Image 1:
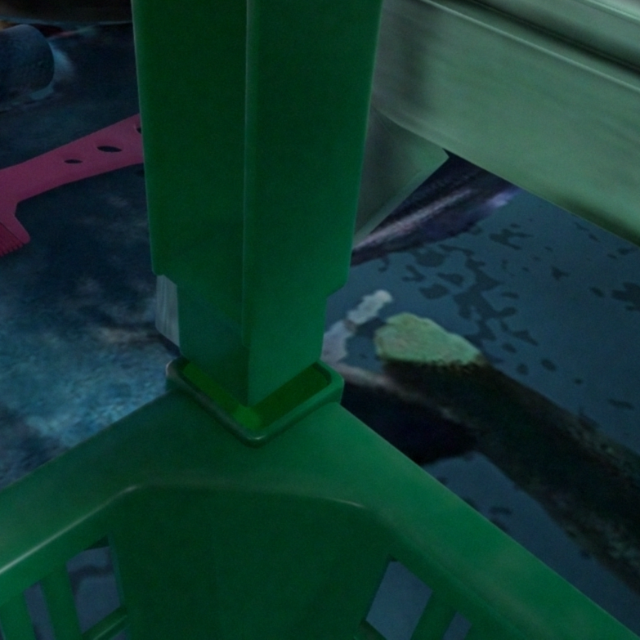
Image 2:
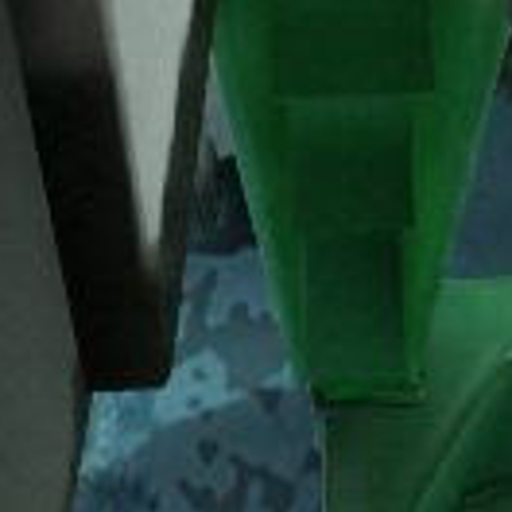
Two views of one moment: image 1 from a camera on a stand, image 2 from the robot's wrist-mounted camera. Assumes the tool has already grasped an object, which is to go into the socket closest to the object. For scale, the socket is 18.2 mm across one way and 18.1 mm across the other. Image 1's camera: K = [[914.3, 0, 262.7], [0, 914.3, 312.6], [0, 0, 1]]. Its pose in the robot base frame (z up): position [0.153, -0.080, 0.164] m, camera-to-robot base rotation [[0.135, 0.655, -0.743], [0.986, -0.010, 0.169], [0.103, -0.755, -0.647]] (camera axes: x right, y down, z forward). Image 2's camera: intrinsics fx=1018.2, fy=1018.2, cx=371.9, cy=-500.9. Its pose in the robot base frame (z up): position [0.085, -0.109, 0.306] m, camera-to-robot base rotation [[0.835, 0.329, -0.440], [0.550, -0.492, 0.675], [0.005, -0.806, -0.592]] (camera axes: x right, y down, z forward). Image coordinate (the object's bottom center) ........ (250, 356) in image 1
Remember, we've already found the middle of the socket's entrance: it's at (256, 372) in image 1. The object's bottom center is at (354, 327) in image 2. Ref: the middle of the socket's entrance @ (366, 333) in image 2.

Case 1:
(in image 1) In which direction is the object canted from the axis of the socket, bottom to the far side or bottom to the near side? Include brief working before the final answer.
If it were straight, the object would be seen about 47° from end-on
It's seen about 42° from end-on
Its tail end leans 47 - 42 = 5° to the near side, so its bottom points to the far side
=> far side
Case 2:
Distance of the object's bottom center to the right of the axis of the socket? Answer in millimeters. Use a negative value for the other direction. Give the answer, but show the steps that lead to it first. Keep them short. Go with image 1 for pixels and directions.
Bottom at (250, 356), socket at (256, 372)
Gap along the axis ≈ 1.5 mm
Pushed straight in, it lands at (249, 363)
Its miss has a component of 7.9 px left
Scale that way ≈ 6.28 px/mm
Offset = 7.9 / 6.28 = 1.3 mm
=> -1.3
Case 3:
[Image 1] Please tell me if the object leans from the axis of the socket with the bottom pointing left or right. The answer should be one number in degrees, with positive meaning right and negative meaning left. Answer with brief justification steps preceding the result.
Bottom at (250, 356)
50 mm back along its center line: (257, 76)
If it were straight, that would be at (288, 63)
The difference has a component of 28.4 px left
At about 8.19 px/mm, that's 28.4 / 8.19 = 3.5 mm
Its tail end leans asin(3.5 / 50) = 4° that way, so its bottom points right
=> 4
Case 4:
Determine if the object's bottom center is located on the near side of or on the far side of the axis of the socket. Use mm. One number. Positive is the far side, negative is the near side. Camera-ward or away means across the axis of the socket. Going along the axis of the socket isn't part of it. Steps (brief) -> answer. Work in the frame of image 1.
Image 1: bottom at (250, 356), socket at (256, 372)
Image 2: bottom at (354, 327), socket at (366, 333)
Let g be the gap along the axis, d the offset away from image 1's camera, and s the offset to the right in image 1
s ≈ -1.3 mm
In image 1 it looks 2.3 mm out along the axis: 0.72 g + 0.7 d = 2.3
In image 2 it looks -2.2 mm across the axis (right is positive): -0.7 d + 0.72 s = -2.2
Solving: g = 1.4 mm, d = 1.8 mm
=> 1.8
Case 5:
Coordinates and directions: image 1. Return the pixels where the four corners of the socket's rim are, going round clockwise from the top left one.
(175, 365), (257, 319), (336, 378), (254, 432)
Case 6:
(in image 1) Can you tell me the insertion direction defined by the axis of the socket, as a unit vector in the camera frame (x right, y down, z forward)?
[-0.10, 0.76, 0.65]
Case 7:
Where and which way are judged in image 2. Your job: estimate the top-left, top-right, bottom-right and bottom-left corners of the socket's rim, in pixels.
(318, 279), (409, 272), (417, 391), (319, 398)
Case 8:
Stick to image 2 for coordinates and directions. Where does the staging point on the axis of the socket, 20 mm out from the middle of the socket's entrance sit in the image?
(366, 297)
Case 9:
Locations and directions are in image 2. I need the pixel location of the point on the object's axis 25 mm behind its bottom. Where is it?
(354, 300)
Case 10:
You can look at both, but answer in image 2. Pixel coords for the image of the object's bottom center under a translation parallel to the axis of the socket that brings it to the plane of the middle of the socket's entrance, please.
(354, 330)
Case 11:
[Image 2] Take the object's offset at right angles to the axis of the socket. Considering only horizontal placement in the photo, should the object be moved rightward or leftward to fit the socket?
It should be moved rightward.
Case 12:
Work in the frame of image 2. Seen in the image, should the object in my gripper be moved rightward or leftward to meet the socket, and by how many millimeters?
Rightward, 2.2 mm
